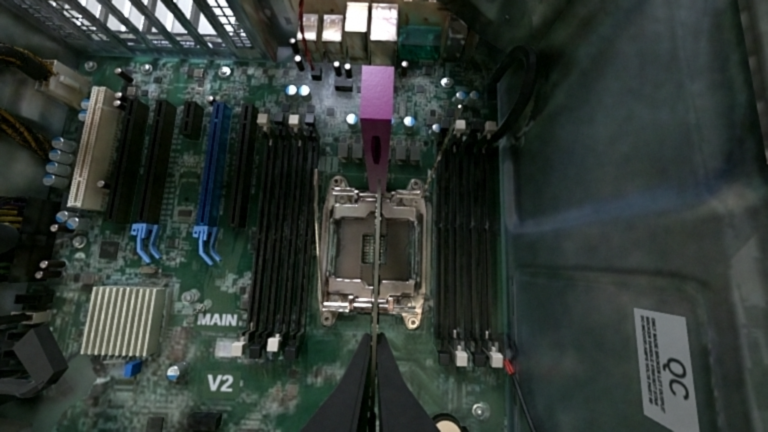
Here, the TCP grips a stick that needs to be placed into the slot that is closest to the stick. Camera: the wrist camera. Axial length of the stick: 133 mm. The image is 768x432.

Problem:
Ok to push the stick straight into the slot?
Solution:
No. Swing the stick's back end 10° away from the viewer, pivoting on its leading end. Shift the stick 2.1 mm to the left and 9.3 mm toward the viewer. Then slide it straight in.
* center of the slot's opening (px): [376, 151]
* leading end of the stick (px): [379, 193]
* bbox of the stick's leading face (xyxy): [377, 178, 381, 205]
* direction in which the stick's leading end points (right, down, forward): [0.02, -0.95, 0.32]
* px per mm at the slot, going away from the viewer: 0.9
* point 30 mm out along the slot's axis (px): [373, 219]
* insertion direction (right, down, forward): [0.04, -0.99, 0.16]
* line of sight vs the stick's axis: 67°
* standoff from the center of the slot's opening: 16.6 mm
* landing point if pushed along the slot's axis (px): [380, 159]
